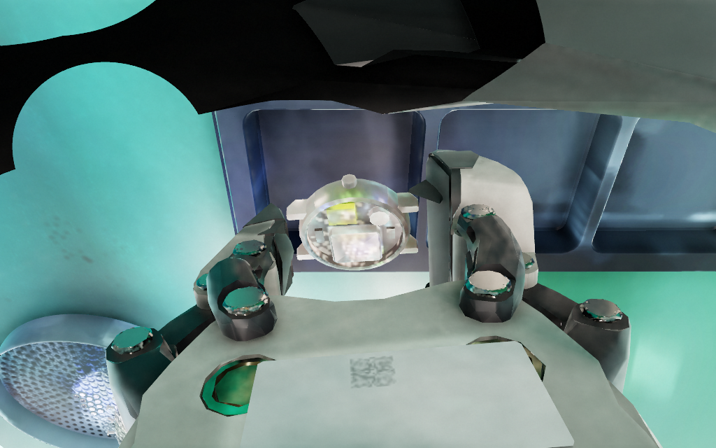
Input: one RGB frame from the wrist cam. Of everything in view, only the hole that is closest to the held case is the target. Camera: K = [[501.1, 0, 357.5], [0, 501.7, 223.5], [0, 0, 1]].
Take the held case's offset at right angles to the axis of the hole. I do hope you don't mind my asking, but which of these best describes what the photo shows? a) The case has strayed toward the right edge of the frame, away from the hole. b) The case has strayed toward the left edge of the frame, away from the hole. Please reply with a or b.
a

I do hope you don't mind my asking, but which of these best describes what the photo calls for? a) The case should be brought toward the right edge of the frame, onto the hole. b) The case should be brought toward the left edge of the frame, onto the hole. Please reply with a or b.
b

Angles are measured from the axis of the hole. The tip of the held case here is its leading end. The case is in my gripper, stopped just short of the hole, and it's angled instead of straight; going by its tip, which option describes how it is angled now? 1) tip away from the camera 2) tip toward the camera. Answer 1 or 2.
2

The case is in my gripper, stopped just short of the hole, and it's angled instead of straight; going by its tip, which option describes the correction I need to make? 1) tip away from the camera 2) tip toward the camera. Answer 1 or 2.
1

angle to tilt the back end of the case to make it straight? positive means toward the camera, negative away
+8°
